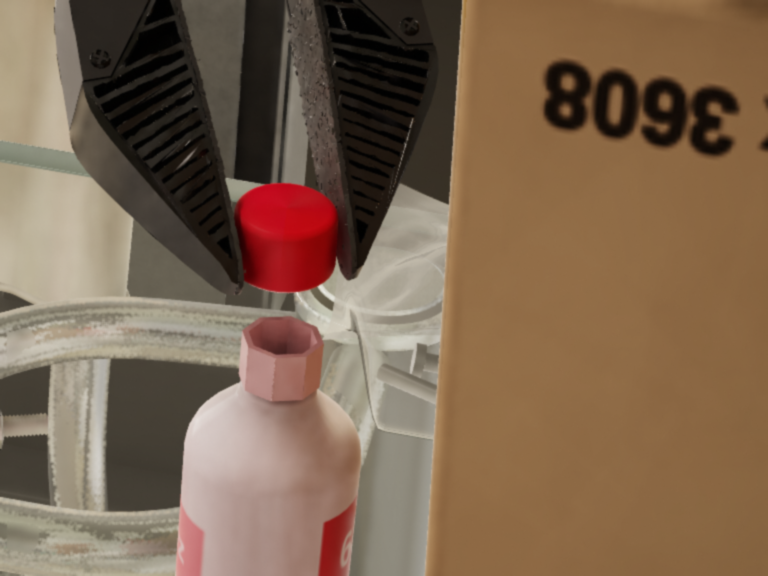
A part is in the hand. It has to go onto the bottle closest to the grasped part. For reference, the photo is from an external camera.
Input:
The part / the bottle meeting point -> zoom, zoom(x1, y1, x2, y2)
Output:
zoom(170, 140, 440, 410)
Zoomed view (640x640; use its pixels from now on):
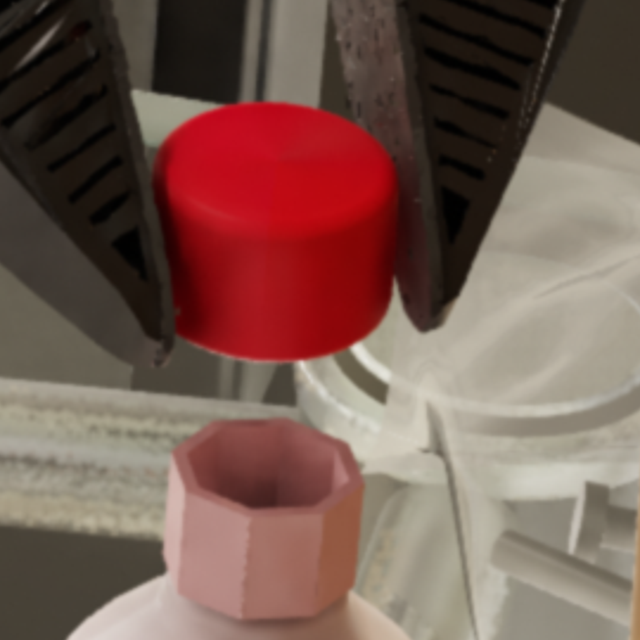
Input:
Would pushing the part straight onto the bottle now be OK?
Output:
No. Swing the part's tail end 4° away from the camera, pivoting on its bottom. Shift the part 1.7 mm right and 2.8 mm toward the camera. Then slide it straight on.
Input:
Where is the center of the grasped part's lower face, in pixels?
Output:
(265, 297)
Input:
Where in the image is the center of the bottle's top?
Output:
(269, 466)
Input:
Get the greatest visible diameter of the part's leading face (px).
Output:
249 px
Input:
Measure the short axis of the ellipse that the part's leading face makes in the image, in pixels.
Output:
140 px
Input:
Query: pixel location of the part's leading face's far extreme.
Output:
(271, 228)
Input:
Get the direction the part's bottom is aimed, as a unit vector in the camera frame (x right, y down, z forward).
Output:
[-0.09, 0.82, 0.57]
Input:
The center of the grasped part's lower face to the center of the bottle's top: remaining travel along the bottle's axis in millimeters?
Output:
17.1 mm
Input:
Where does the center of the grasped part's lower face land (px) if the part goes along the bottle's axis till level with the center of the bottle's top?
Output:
(253, 450)
